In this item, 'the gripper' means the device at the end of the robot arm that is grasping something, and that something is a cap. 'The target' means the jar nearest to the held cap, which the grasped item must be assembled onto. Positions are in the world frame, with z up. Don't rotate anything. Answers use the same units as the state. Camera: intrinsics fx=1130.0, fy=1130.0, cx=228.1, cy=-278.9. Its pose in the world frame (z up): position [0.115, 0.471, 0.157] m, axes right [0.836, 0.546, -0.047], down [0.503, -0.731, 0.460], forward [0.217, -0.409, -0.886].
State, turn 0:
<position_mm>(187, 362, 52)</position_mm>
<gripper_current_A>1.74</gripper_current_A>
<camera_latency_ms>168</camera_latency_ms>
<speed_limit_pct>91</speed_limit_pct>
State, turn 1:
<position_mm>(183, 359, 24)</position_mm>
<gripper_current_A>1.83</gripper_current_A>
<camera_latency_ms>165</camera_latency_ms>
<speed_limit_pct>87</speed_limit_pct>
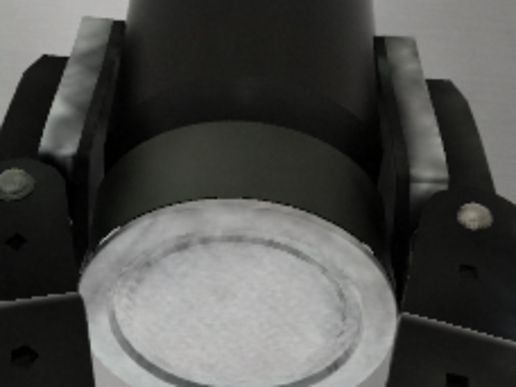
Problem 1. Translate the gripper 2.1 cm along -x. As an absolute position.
(162, 359, 24)
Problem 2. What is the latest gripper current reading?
1.83 A
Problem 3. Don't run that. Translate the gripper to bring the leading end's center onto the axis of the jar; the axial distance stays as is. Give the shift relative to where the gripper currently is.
(-2, 3, 0)
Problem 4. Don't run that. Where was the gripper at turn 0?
(187, 362, 52)
